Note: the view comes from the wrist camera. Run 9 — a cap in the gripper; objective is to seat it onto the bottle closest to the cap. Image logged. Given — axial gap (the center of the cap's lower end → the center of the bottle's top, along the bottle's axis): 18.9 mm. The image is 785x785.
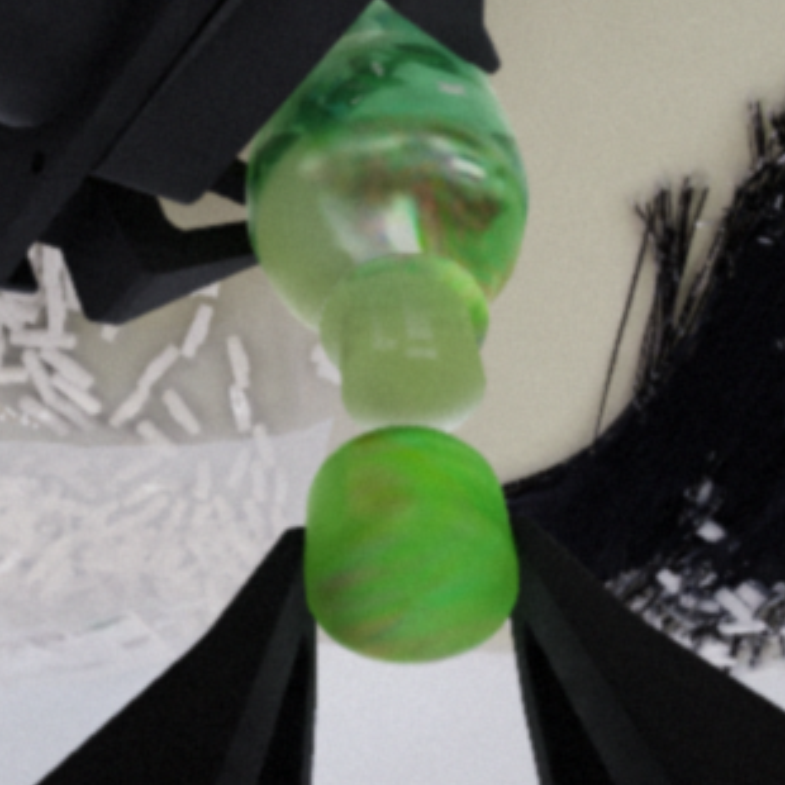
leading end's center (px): (403, 504)
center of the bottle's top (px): (413, 391)
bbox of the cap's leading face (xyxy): [307, 423, 501, 576]
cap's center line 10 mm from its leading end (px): (407, 548)
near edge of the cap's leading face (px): (393, 423)
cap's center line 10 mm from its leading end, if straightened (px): (409, 558)
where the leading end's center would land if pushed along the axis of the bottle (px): (394, 419)
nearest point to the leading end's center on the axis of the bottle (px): (425, 476)
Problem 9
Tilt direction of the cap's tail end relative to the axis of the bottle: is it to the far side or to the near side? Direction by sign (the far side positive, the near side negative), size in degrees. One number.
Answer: -12
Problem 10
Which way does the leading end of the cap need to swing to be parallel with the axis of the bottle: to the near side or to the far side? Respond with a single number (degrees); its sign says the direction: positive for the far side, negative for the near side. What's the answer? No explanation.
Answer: -12
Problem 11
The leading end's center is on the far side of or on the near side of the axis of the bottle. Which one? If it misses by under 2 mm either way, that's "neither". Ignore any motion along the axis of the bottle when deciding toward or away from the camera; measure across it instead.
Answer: far side
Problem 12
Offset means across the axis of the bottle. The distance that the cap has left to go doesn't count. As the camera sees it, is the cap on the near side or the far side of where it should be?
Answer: the far side
